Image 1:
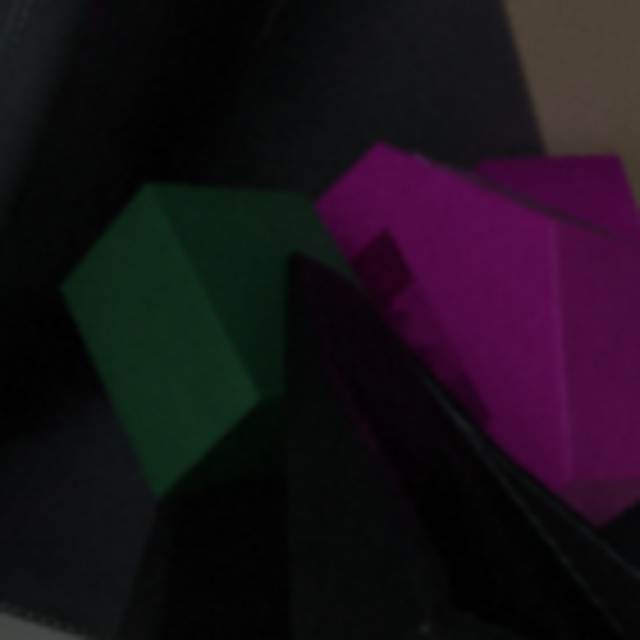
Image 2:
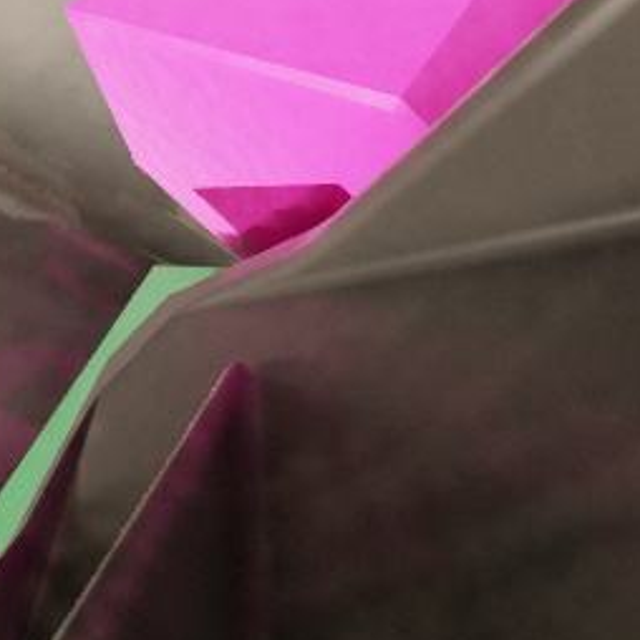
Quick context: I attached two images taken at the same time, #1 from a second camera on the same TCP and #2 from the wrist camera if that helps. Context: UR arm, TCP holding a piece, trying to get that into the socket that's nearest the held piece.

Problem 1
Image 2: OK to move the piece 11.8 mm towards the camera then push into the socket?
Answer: No. Swing the piece's rear end 6.4° left and 3.8° away from the camera, pivoting on its leading end. Then make that move, and push it straight in.

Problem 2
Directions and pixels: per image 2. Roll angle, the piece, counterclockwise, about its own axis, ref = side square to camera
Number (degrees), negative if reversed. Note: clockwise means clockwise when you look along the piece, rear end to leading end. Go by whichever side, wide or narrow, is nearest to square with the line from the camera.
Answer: -27.5
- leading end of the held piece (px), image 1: (312, 326)
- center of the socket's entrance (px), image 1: (382, 364)
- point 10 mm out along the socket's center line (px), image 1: (345, 360)
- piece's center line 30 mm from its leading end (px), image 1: (182, 336)
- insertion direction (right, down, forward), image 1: [0.62, 0.18, 0.76]
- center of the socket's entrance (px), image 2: (329, 266)
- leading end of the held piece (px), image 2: (283, 326)
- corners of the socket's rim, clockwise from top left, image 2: (190, 188), (338, 183), (543, 386), (324, 312)
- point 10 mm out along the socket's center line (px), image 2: (276, 341)
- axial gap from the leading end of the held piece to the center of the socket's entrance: 6.8 mm
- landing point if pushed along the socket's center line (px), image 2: (314, 282)
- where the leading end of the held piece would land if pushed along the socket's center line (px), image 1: (338, 329)
